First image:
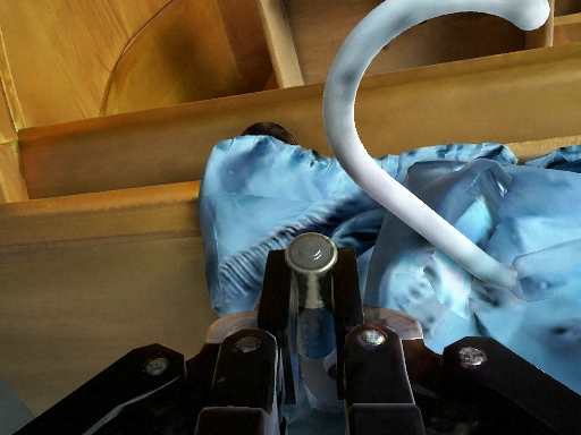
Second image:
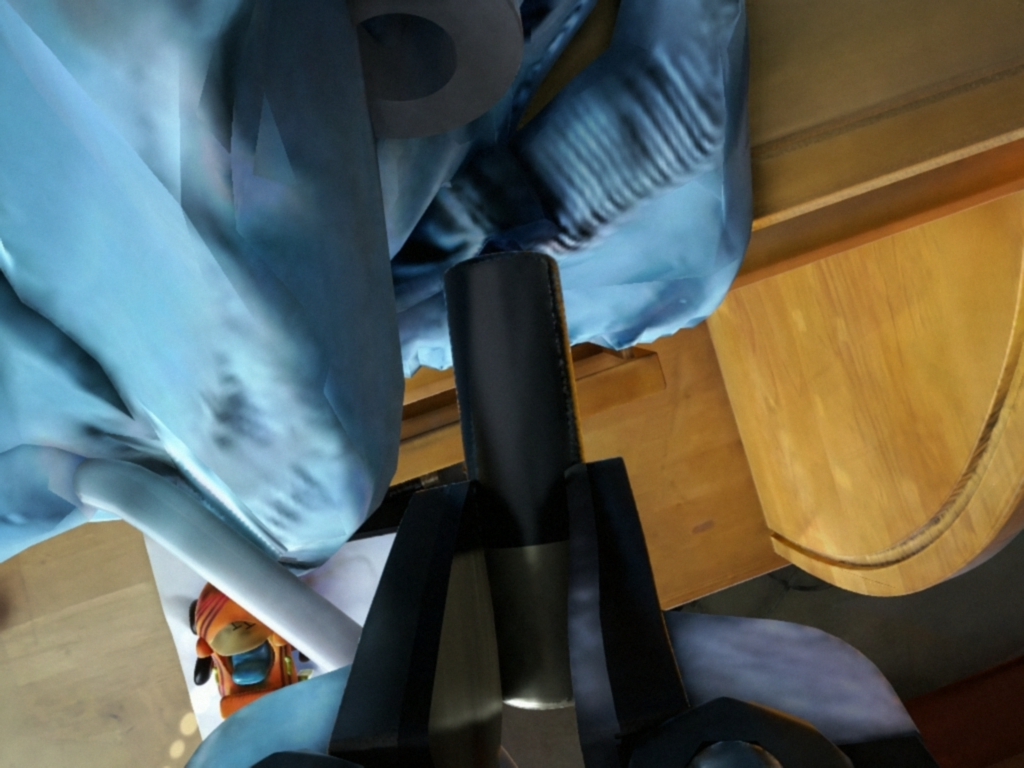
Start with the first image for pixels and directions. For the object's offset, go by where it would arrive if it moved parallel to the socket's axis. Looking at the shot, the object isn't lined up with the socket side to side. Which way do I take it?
Right
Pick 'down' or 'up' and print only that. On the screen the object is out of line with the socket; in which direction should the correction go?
up
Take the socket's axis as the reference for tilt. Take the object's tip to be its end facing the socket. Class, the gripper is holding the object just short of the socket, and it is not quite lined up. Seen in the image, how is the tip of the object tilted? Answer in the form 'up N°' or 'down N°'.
down 12°
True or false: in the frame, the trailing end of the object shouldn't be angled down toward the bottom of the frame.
False
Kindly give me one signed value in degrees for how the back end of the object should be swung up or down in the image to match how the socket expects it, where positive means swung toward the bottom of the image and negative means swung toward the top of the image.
+12°
